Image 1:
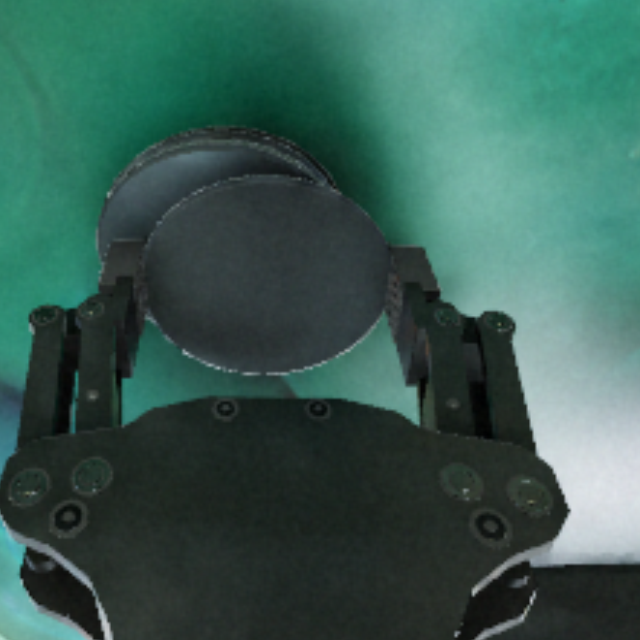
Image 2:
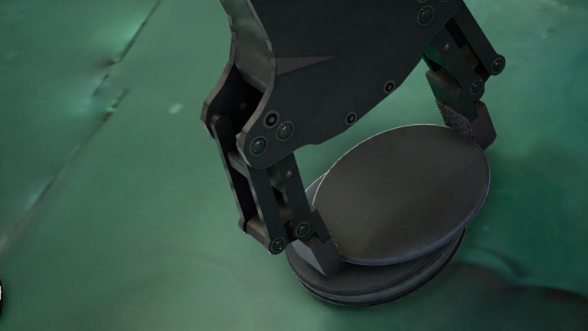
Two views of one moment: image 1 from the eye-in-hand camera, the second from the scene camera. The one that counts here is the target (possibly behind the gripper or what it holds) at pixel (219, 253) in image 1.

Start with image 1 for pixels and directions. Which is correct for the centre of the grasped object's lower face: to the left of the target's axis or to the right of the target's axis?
right

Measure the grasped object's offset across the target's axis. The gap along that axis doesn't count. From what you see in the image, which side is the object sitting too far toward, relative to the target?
The right

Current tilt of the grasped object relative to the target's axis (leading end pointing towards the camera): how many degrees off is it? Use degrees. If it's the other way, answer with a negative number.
-1

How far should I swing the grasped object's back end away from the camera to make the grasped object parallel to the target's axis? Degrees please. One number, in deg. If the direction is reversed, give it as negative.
1

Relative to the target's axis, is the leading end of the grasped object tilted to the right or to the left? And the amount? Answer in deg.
0°

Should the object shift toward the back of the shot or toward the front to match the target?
Toward the front

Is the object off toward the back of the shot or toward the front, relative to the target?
Toward the back
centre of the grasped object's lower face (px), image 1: [265, 280]
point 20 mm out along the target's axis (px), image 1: [215, 309]
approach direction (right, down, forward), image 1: [0.04, -0.55, 0.83]
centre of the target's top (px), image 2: [369, 218]
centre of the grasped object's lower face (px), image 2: [400, 195]
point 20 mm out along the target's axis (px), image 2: [351, 180]
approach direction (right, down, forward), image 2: [0.34, 0.66, 0.67]
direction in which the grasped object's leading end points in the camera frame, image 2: [0.35, 0.67, 0.65]
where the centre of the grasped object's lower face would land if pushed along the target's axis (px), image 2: [404, 203]
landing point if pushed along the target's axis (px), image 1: [265, 269]

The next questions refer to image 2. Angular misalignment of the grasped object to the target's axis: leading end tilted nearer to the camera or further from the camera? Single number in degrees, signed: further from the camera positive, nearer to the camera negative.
-1
